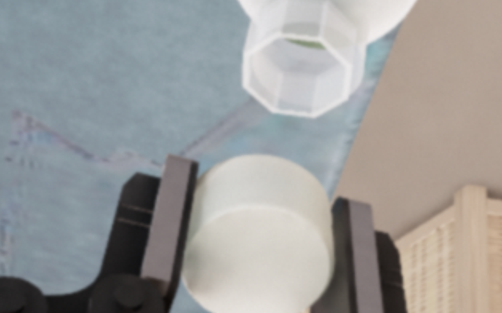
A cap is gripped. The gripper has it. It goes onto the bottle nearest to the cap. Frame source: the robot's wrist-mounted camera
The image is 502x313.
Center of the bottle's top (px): [296, 76]
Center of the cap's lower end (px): [256, 218]
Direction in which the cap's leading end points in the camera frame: [-0.02, -0.52, 0.85]
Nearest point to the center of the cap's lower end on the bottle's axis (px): [278, 180]
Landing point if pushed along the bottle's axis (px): [276, 115]
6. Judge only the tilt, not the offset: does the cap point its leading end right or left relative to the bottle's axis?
Left
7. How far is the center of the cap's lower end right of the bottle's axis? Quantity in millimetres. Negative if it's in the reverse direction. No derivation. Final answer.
-3.1
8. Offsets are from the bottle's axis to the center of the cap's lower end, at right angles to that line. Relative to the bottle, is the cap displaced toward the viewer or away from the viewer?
Away from the viewer
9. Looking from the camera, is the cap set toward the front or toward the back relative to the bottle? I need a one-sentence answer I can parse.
It is set toward the back.
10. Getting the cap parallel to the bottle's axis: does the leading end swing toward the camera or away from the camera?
Toward
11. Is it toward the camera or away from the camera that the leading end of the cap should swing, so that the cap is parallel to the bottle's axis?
Toward
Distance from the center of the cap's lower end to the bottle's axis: 13.6 mm
